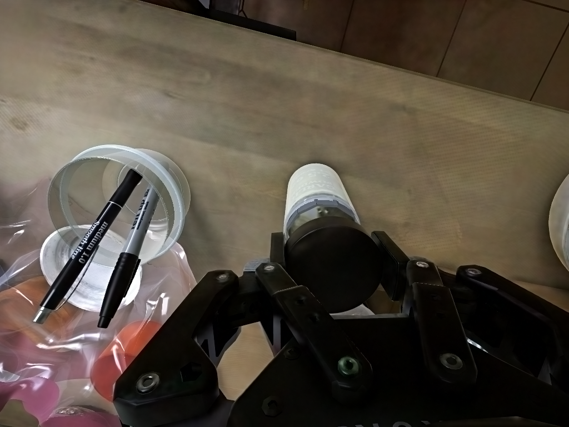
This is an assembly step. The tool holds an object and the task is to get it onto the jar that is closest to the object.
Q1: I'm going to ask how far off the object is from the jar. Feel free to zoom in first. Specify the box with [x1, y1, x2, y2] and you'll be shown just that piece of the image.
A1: [250, 160, 420, 330]
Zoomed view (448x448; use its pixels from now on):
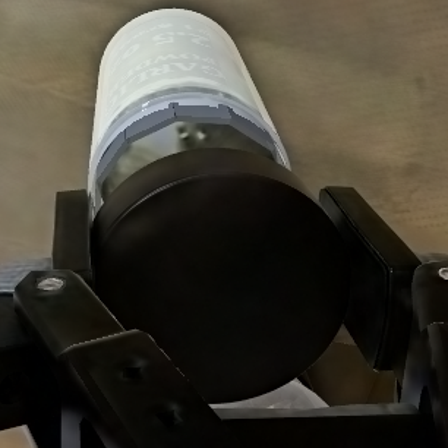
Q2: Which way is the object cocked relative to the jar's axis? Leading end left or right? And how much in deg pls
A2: Left, 4 deg
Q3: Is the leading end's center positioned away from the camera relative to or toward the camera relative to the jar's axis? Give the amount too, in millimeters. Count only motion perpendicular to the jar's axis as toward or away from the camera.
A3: Away, 4.3 mm
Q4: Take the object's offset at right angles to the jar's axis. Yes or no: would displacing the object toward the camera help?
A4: Yes
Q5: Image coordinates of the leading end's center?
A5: (208, 262)
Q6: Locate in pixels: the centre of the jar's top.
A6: (194, 211)
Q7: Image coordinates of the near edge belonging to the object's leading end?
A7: (181, 148)
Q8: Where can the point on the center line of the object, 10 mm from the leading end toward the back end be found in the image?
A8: (217, 286)
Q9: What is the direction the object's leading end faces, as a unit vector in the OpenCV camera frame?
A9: [-0.04, -0.34, 0.94]
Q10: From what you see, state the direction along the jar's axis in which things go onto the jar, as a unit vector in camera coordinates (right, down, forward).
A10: [0.03, -0.35, 0.94]
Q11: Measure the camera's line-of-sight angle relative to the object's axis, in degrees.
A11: 31 deg
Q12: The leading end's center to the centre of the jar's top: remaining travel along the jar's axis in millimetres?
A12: 15.6 mm
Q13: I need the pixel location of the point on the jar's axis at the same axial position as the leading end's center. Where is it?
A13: (202, 244)
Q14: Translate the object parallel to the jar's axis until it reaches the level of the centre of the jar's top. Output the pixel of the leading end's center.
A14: (200, 227)
